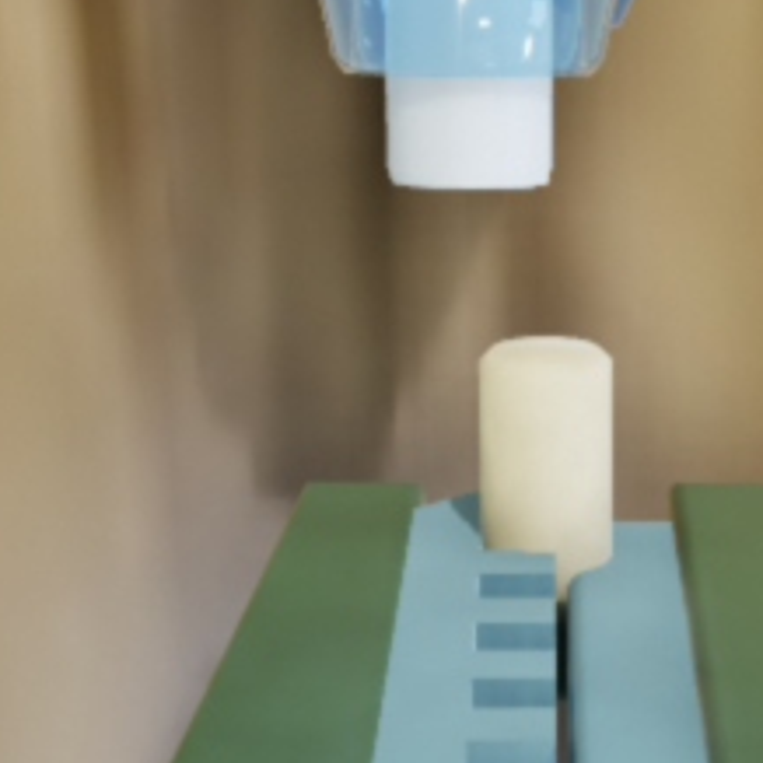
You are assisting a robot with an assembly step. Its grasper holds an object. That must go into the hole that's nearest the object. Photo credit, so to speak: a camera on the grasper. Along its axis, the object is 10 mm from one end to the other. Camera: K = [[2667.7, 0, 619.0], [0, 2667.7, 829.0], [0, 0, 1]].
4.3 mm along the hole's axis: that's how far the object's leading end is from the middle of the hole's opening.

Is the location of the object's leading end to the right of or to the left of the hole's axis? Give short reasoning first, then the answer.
Leading end at [545, 350], hole at [469, 181]
Gap along the axis ≈ 4.3 mm
Pushed straight in, it lands at [544, 184]
Its miss has a component of 75.2 px to the right
Scale that way ≈ 38.0 px/mm
Offset = 75.2 / 38.0 = 2.0 mm
Answer: right

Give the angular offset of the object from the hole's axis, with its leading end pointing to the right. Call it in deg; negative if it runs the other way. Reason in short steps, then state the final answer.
Leading end at [545, 350]
10 mm back along its center line: [547, 698]
If it were straight, that would be at [546, 710]
The difference has a component of 2.2 px to the right
At about 35.58 px/mm, that's 2.2 / 35.58 = 0.1 mm
Its back end leans asin(0.1 / 10) = 1° that way, so its leading end points to the left
Answer: -1

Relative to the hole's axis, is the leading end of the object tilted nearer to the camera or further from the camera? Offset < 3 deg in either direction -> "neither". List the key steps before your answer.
Leading end at [545, 350]
10 mm back along its center line: [547, 698]
If it were straight, that would be at [546, 710]
The difference has a component of 10.1 px further from the camera
At about 9.6 px/mm, that's 10.1 / 9.6 = 1.1 mm
Its back end leans asin(1.1 / 10) = 6° that way, so its leading end points nearer to the camera
Answer: nearer

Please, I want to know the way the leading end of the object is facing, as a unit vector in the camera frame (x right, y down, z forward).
[0.00, -0.91, -0.41]
